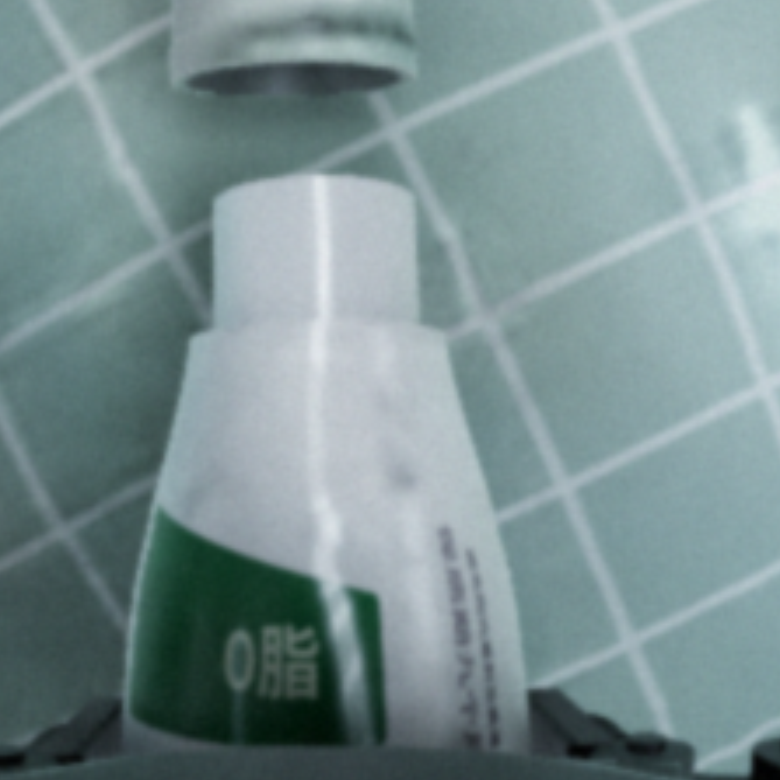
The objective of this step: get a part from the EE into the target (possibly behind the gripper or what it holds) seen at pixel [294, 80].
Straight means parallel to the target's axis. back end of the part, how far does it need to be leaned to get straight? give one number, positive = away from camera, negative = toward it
+13.5°
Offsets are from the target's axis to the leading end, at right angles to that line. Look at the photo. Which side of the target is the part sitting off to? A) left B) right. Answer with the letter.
B
